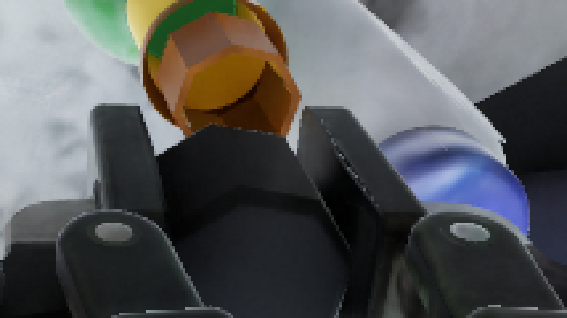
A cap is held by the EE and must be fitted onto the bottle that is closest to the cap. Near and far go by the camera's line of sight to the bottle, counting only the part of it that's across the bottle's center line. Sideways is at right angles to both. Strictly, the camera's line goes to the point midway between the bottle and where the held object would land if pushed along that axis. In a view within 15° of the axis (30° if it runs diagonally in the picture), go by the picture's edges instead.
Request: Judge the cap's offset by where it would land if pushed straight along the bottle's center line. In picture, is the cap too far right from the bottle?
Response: No
